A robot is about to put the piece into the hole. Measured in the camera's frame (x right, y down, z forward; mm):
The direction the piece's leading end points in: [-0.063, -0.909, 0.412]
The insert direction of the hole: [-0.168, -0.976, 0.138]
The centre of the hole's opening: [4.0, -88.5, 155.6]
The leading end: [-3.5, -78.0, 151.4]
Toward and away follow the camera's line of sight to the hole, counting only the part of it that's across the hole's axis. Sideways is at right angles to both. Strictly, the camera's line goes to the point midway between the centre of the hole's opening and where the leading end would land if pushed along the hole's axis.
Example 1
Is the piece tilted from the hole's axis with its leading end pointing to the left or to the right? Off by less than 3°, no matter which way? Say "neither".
right
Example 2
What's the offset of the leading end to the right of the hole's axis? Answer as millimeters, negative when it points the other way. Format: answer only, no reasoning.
-8.9
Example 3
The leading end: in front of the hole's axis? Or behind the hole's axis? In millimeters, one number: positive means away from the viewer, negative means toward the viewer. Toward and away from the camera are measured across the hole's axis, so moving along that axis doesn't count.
-3.8
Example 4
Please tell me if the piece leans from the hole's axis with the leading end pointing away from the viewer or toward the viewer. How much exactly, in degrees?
away, 17°
